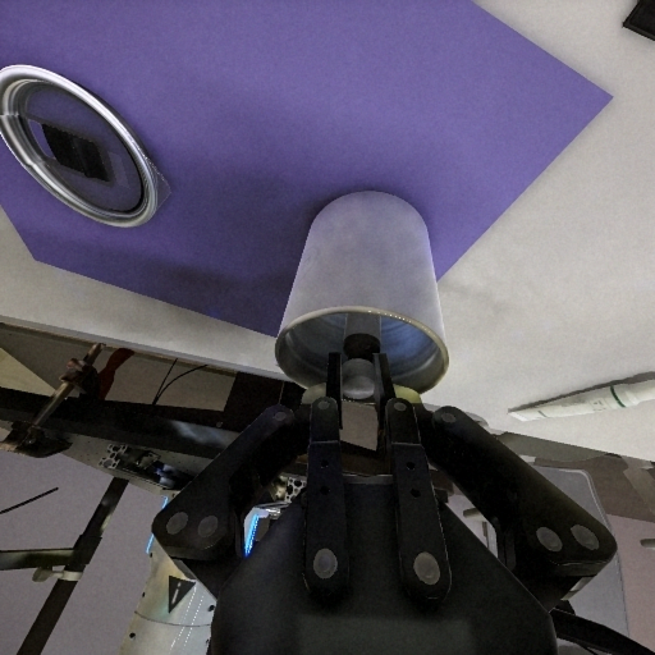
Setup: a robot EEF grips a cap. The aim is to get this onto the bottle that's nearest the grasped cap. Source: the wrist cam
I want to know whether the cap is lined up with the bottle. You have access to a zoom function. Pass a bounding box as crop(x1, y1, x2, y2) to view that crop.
crop(280, 310, 410, 440)
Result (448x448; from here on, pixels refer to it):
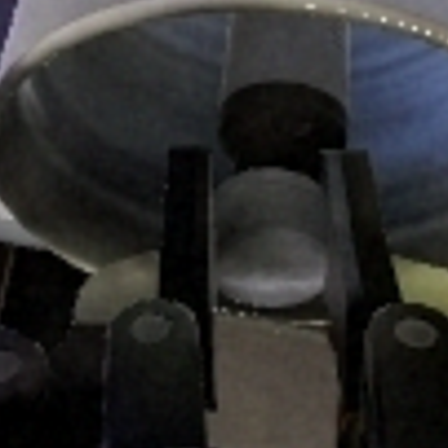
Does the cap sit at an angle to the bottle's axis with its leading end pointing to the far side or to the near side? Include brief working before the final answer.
If it were straight, the cap would be seen about 59° from end-on
It's seen about 48° from end-on
Its tail end leans 59 - 48 = 11° to the near side, so its leading end points to the far side
Answer: Far side
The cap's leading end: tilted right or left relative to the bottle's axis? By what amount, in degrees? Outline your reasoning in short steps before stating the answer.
Leading end at [268, 209]
10 mm back along its center line: [270, 254]
If it were straight, that would be at [264, 260]
The difference has a component of 5.6 px right
At about 6.02 px/mm, that's 5.6 / 6.02 = 0.9 mm
Its tail end leans asin(0.9 / 10) = 5° that way, so its leading end points left
Answer: Left, 5°
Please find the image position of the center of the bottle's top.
[278, 184]
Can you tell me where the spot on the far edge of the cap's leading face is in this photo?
[267, 248]
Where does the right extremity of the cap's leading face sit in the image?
[330, 210]
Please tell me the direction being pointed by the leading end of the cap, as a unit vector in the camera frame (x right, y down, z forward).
[0.04, -0.64, 0.77]
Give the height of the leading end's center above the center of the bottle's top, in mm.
4.8 mm
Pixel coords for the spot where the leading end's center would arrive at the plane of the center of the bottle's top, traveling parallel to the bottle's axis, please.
[270, 186]
